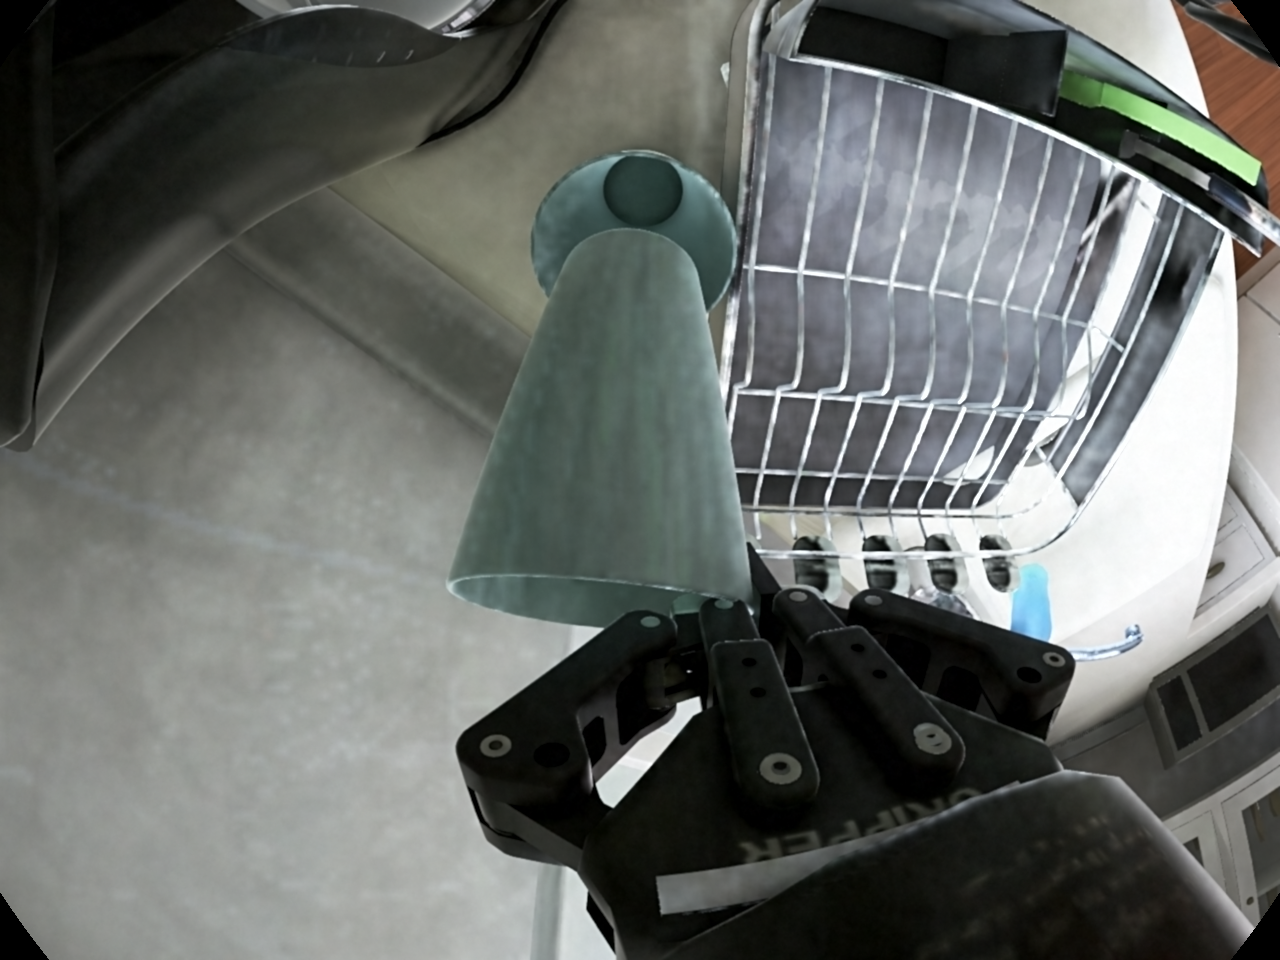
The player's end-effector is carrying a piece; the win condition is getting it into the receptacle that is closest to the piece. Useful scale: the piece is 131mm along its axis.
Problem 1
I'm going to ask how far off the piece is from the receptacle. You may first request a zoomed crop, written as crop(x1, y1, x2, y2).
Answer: crop(320, 0, 1030, 710)
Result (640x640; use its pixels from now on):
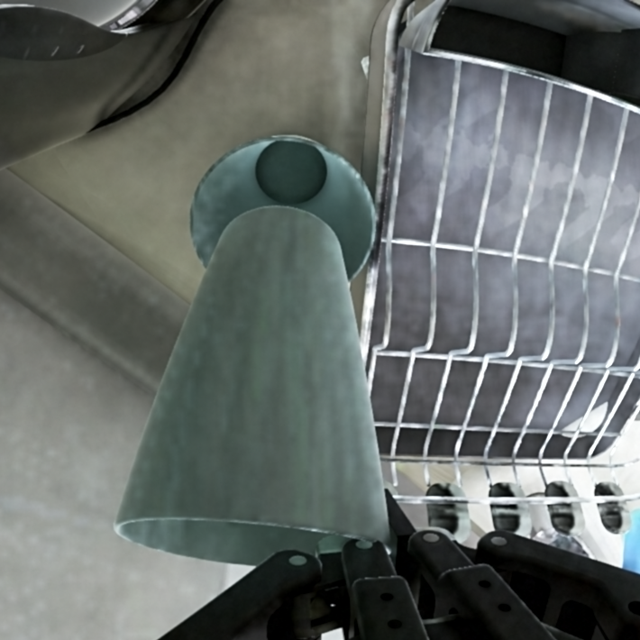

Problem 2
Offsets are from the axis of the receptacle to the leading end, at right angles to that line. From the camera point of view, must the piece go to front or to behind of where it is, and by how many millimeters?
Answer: To front, 4.3 mm

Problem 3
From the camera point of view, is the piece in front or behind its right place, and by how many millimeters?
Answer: Behind, 4.3 mm

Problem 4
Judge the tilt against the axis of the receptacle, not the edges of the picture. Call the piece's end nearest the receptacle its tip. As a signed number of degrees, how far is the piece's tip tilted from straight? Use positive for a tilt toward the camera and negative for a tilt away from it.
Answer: +23°

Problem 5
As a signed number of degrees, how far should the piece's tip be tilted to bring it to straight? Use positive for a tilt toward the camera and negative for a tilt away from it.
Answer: -23°

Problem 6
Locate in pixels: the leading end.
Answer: (280, 247)

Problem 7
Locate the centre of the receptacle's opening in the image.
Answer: (281, 227)

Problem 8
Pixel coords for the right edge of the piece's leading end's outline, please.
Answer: (337, 255)

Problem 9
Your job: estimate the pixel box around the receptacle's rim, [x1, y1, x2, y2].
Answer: [193, 141, 372, 304]

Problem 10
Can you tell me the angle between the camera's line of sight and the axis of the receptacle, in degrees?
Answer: 19°

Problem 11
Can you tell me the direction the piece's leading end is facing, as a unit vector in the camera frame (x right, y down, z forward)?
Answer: [0.07, -0.92, 0.39]

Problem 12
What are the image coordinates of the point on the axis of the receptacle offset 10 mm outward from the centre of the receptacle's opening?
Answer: (280, 234)

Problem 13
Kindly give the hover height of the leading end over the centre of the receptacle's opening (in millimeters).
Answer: 15.6 mm

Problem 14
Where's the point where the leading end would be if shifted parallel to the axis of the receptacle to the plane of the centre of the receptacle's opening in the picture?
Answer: (281, 235)

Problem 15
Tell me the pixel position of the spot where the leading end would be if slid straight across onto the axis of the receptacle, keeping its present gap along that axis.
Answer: (280, 238)
